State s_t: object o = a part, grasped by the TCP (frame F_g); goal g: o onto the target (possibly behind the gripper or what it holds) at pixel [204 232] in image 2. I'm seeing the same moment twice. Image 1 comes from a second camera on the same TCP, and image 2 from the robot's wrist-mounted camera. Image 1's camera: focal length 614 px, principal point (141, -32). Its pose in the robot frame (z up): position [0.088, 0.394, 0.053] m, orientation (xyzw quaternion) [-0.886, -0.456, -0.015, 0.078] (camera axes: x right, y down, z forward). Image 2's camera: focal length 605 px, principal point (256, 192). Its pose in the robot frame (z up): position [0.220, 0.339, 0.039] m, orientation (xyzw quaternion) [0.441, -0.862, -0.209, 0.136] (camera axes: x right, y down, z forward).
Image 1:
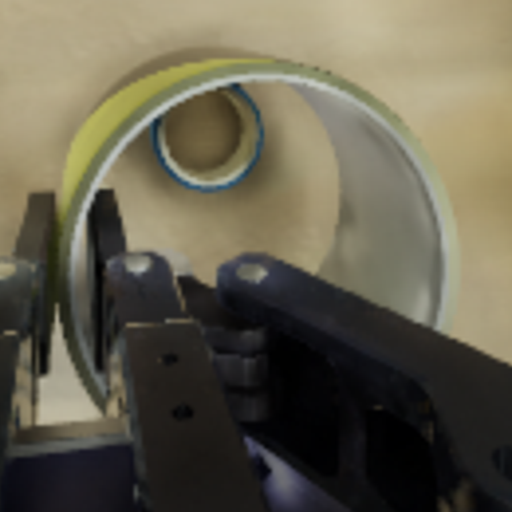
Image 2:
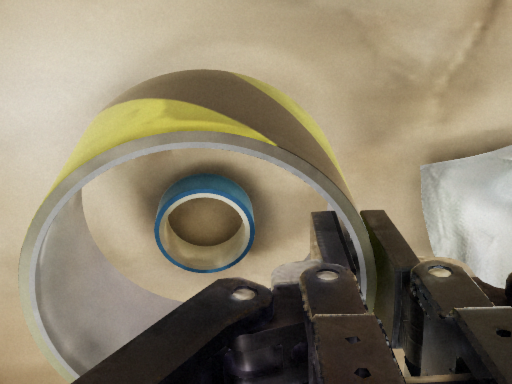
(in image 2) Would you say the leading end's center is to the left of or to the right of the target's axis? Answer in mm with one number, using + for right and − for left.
0.1
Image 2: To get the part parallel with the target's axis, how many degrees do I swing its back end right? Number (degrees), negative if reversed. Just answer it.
0
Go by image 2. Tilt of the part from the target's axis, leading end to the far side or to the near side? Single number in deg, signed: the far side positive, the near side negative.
3
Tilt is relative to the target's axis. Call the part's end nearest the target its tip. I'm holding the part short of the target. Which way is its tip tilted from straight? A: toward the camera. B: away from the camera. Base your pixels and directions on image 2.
B
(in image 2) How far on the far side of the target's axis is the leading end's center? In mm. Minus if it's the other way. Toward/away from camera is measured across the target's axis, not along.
-16.0
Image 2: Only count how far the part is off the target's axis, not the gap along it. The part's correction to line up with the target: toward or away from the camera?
Away
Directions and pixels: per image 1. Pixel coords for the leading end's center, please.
(211, 193)
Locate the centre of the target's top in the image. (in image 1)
(208, 134)
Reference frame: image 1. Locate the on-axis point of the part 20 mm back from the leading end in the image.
(227, 217)
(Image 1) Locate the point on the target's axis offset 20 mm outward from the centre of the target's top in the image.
(223, 144)
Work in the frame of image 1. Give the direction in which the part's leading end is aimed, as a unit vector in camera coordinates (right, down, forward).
[-0.10, 0.06, 0.99]
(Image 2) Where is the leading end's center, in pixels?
(206, 202)
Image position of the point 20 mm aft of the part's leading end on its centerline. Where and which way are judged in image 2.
(204, 233)
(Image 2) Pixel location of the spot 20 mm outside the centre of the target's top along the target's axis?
(203, 267)
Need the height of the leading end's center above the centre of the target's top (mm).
7.2
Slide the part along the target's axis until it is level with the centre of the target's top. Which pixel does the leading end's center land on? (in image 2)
(206, 191)
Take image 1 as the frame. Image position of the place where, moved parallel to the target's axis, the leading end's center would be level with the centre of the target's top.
(206, 188)
